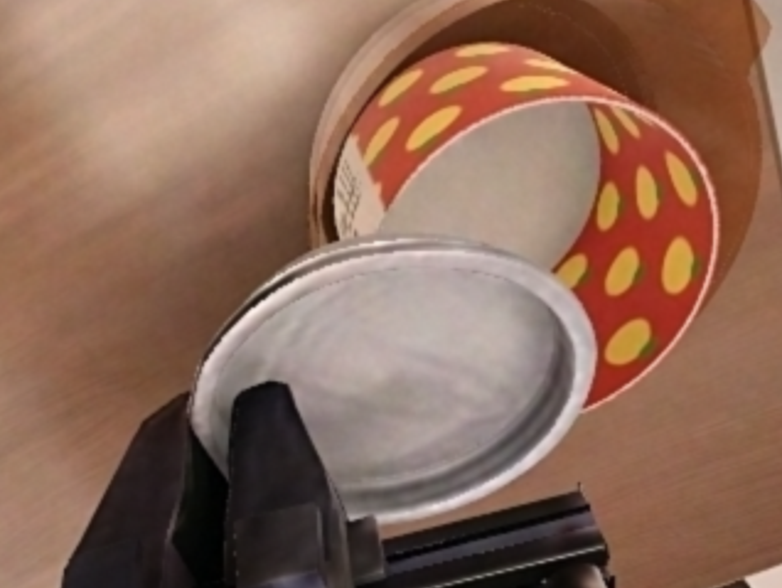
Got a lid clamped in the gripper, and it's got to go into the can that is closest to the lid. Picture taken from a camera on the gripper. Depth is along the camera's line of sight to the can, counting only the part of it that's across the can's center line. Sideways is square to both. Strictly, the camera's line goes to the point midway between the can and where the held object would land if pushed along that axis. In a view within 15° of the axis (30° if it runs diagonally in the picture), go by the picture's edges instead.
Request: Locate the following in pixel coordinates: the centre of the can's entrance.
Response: (536, 283)
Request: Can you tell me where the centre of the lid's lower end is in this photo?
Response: (381, 372)
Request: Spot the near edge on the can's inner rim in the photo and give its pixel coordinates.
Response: (471, 128)
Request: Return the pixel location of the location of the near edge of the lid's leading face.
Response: (299, 255)
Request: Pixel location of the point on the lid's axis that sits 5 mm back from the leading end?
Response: (386, 393)
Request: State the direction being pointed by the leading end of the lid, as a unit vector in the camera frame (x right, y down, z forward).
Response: [-0.08, -0.78, 0.62]
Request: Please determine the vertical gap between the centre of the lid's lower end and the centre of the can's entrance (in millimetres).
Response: 10.9 mm
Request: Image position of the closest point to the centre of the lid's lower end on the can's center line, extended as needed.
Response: (556, 309)
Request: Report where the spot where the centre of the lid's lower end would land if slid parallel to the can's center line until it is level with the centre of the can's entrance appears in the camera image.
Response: (373, 343)
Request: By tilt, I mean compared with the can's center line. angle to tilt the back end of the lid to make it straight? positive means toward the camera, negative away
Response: +16°
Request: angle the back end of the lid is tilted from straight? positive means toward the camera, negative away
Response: -16°
